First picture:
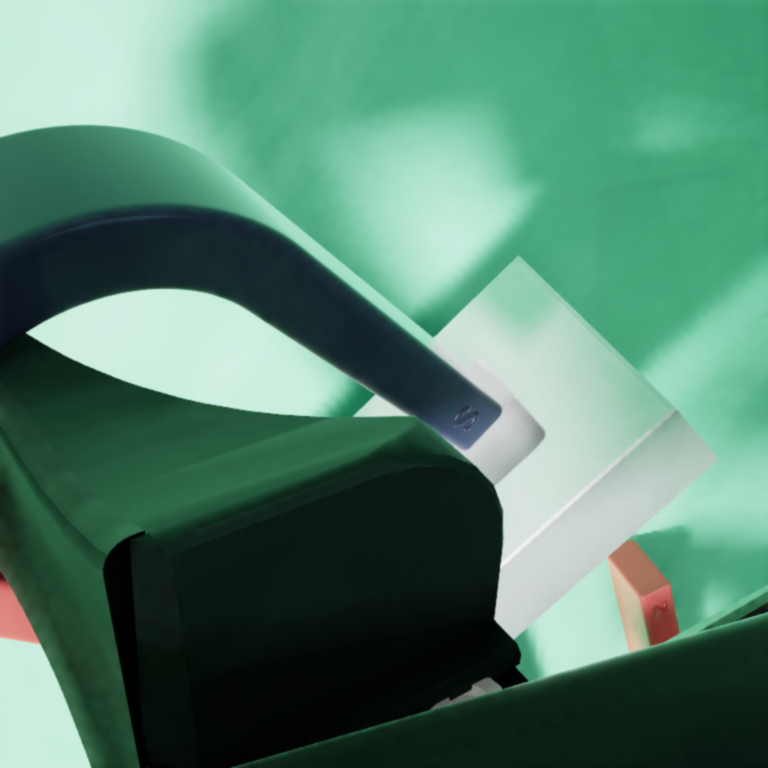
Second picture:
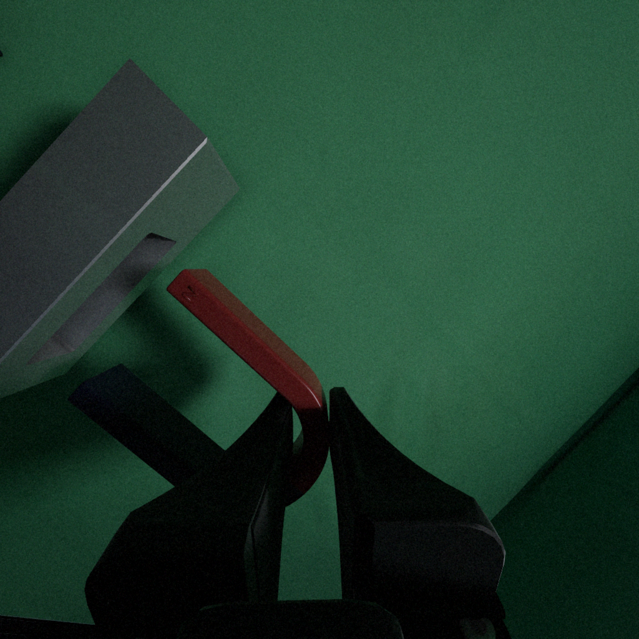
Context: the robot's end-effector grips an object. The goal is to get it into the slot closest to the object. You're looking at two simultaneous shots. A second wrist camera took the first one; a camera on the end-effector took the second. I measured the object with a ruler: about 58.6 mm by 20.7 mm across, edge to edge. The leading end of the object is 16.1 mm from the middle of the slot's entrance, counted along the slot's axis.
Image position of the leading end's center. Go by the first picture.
x=344, y=507
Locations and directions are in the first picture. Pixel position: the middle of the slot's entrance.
x=389, y=509
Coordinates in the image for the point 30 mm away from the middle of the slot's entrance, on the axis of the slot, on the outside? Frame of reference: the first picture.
x=286, y=460
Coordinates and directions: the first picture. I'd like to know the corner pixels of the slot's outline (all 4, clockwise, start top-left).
x=250, y=573, x=479, y=355, x=549, y=435, x=298, y=667
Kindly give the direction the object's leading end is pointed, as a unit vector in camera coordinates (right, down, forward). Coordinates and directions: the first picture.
[0.52, 0.36, 0.77]
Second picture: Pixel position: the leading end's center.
x=139, y=329
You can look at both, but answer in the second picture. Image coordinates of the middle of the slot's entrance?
x=107, y=298
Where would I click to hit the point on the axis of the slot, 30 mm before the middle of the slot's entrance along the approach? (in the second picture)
x=173, y=356
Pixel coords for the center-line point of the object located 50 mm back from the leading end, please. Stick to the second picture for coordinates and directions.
x=247, y=423
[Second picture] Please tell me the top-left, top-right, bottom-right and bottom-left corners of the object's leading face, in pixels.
x=183, y=268, x=207, y=268, x=106, y=376, x=62, y=399
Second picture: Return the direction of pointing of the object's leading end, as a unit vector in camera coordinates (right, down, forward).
[-0.71, -0.69, -0.13]
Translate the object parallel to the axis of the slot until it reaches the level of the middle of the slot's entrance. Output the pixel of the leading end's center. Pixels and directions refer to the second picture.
x=102, y=296
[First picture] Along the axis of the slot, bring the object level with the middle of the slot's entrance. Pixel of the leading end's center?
x=395, y=530
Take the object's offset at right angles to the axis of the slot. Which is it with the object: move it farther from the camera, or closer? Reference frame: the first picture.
Move it farther from the camera, 2.9 mm.
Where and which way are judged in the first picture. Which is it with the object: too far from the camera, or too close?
Too close to the camera, 2.9 mm.
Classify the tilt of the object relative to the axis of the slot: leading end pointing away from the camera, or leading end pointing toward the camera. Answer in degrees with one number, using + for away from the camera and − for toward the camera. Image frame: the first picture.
0
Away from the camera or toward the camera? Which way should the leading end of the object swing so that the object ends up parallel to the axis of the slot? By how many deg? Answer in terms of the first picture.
0 degrees
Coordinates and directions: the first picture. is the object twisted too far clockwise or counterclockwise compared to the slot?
counterclockwise
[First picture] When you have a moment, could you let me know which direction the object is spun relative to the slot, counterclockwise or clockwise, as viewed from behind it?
Counterclockwise
